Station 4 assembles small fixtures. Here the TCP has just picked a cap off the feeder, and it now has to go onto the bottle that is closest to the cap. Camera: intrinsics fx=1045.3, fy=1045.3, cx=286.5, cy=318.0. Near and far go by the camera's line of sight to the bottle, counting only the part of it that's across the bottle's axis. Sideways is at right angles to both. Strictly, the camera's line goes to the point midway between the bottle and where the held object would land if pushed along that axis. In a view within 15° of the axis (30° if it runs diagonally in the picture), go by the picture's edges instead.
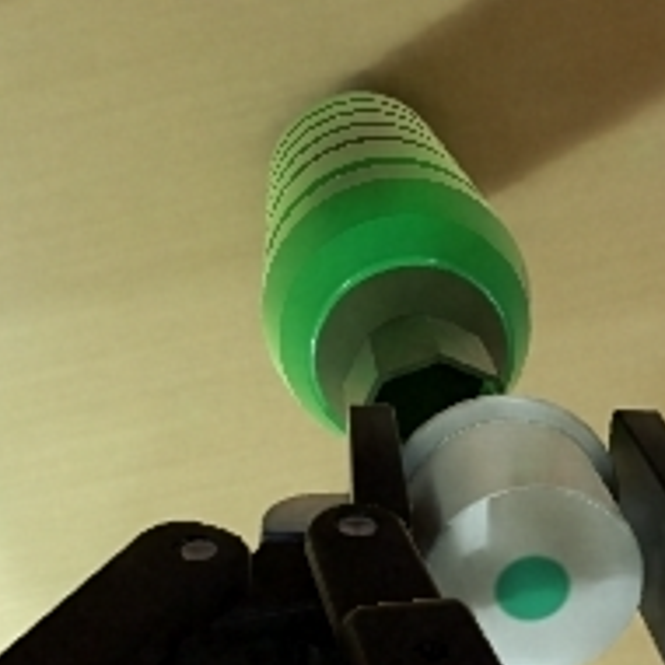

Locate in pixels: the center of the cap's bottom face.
(498, 501)
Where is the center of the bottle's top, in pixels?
(434, 433)
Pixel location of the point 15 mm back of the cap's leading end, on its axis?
(519, 554)
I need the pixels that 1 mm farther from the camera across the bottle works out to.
5.2
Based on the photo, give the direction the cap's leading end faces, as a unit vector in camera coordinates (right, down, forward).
[-0.01, -0.33, 0.94]
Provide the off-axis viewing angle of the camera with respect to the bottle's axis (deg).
27
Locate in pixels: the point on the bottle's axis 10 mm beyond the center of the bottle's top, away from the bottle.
(442, 460)
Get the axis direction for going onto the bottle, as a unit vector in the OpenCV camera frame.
[-0.01, -0.34, 0.94]
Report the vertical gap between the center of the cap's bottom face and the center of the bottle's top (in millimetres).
22
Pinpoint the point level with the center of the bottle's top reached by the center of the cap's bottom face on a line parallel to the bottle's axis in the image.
(472, 436)
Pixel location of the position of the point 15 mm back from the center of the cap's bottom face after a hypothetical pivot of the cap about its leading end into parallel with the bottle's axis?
(520, 555)
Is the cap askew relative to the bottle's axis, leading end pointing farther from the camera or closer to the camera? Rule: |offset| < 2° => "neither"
neither
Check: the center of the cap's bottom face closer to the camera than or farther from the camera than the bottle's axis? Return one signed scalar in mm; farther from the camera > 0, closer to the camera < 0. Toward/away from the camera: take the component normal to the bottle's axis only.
3
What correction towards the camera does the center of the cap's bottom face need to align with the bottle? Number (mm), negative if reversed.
3
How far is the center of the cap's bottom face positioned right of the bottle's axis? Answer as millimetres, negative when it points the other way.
6
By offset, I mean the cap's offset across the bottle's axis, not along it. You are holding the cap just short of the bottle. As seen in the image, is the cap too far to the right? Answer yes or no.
Yes
